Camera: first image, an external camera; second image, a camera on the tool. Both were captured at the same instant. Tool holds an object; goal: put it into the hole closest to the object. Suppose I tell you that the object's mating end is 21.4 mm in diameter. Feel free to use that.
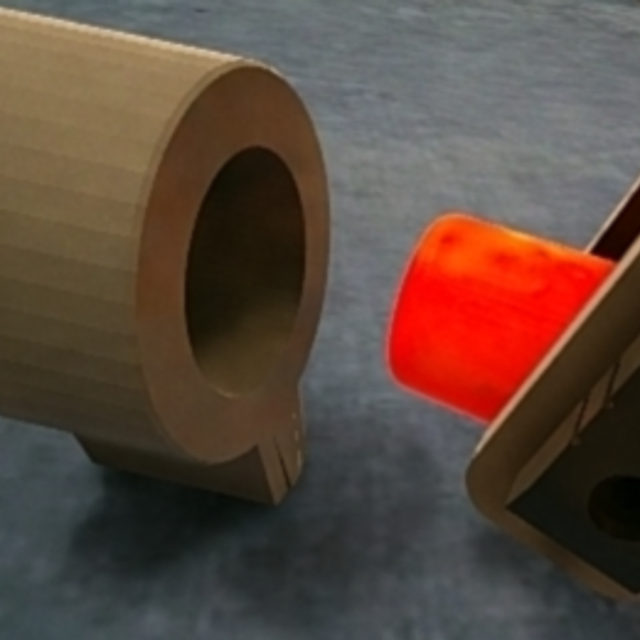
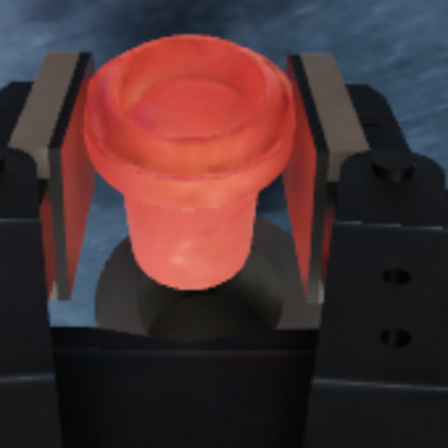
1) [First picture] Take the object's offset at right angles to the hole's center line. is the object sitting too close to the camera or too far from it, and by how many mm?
too far from the camera, 2.7 mm

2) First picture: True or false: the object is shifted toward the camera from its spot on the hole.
False

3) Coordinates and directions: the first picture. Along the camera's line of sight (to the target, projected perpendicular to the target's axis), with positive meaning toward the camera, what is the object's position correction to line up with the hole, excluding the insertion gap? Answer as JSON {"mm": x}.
{"mm": 2.7}

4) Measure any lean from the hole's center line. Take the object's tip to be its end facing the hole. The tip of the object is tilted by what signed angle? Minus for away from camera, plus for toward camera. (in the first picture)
+4°

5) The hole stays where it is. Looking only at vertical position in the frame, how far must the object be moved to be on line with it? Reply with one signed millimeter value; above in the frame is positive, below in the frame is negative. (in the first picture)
-1.6 mm

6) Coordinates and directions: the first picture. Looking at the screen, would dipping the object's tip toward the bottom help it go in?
Yes
